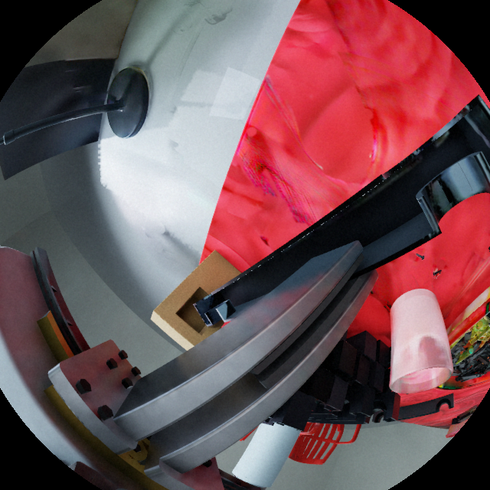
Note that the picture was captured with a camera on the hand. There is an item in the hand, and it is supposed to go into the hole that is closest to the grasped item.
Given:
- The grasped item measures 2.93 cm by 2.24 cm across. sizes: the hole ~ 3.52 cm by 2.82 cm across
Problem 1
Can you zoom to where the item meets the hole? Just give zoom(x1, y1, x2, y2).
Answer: zoom(180, 210, 320, 350)
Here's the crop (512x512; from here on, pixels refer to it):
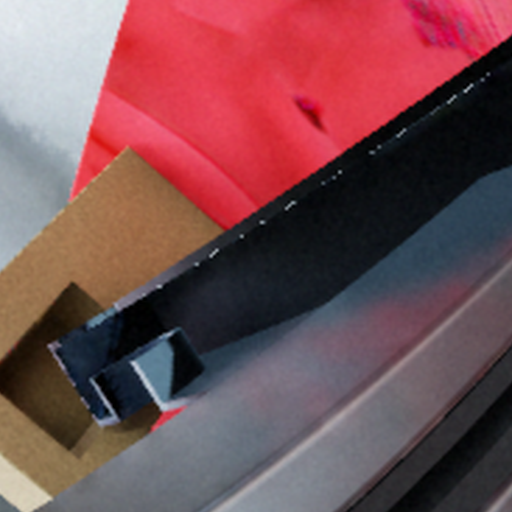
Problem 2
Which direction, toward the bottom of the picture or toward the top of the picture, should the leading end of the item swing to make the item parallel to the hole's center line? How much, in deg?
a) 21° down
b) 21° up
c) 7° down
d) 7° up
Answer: c
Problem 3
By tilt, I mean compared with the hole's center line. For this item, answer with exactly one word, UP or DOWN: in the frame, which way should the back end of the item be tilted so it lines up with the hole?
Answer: UP
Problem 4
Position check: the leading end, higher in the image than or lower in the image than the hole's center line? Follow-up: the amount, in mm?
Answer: Higher, 4 mm
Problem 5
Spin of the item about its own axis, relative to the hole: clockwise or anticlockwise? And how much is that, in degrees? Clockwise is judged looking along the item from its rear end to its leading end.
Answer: Clockwise, 17°
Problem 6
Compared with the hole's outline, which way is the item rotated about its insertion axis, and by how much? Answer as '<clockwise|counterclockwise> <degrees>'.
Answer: clockwise 17
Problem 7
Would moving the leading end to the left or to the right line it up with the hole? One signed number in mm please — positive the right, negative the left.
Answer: -10
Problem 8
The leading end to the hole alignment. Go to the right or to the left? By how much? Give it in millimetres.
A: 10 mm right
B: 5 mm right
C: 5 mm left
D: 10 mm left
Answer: D
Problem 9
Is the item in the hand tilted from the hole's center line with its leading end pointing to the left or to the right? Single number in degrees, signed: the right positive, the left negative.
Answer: -2
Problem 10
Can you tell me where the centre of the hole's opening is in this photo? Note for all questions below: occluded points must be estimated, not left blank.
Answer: (74, 366)
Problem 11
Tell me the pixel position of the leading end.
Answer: (121, 356)
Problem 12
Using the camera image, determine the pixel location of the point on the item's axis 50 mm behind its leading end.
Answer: (226, 307)
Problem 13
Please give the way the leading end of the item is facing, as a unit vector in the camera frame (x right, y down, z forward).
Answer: [-0.51, 0.44, 0.74]
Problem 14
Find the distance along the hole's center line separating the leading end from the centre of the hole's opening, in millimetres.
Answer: 3 mm
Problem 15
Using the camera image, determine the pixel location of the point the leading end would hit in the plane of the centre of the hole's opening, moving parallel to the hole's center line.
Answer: (117, 359)
